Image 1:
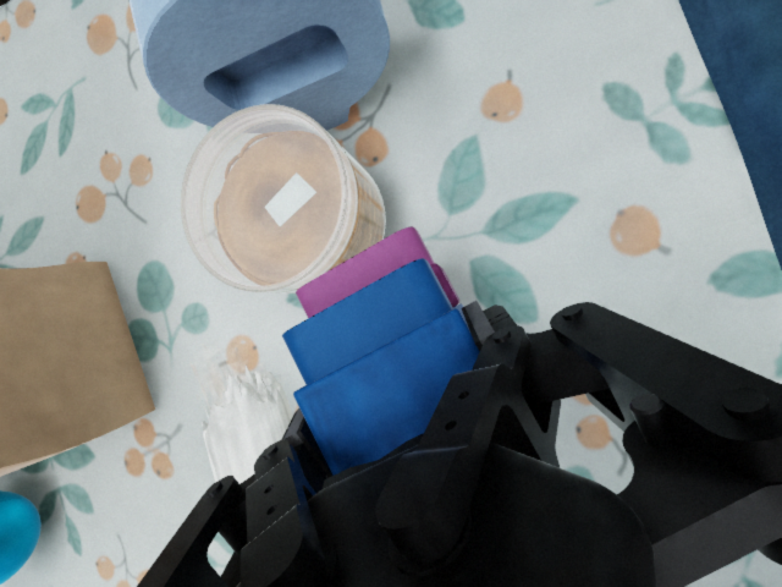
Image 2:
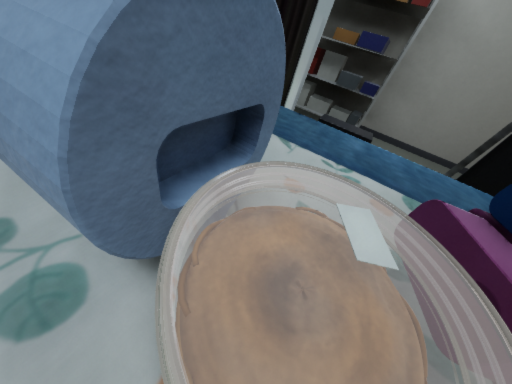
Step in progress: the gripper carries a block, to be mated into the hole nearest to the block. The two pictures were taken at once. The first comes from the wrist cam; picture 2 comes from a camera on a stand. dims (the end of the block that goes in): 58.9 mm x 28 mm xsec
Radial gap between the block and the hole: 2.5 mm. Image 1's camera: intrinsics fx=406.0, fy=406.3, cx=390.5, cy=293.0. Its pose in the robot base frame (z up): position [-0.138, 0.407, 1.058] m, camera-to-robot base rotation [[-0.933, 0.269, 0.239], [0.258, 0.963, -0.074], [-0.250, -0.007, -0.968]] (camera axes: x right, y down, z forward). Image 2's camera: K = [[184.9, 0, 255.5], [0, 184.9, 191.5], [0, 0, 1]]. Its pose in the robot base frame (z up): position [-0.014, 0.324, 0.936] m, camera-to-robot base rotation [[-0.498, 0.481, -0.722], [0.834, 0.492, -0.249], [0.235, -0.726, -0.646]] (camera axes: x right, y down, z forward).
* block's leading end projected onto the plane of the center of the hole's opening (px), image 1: (306, 68)
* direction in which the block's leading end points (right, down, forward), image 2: [-0.91, -0.40, 0.07]
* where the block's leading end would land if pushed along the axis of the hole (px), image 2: (237, 153)
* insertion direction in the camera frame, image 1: [-0.26, -0.96, 0.07]
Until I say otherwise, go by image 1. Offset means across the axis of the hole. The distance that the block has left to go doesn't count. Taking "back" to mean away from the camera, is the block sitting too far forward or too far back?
too far back
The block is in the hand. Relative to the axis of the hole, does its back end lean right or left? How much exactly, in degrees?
right, 12 deg
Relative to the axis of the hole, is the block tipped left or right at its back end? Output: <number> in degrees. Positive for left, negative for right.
-12
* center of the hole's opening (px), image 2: (224, 150)
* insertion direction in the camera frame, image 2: [-0.83, -0.49, 0.25]
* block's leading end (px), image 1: (357, 261)
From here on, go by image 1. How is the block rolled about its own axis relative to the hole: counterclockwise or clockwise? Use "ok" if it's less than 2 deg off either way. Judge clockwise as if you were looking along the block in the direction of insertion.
clockwise
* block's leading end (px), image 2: (437, 262)
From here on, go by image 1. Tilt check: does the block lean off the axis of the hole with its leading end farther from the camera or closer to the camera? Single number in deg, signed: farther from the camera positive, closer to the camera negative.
2
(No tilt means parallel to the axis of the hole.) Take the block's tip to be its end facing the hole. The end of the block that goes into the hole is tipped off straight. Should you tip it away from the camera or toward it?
toward
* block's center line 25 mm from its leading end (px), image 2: (505, 292)
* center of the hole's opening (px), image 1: (277, 72)
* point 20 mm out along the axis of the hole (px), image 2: (263, 172)
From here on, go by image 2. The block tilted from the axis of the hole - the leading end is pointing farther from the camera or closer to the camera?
closer
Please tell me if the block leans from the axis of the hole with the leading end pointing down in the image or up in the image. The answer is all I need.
down
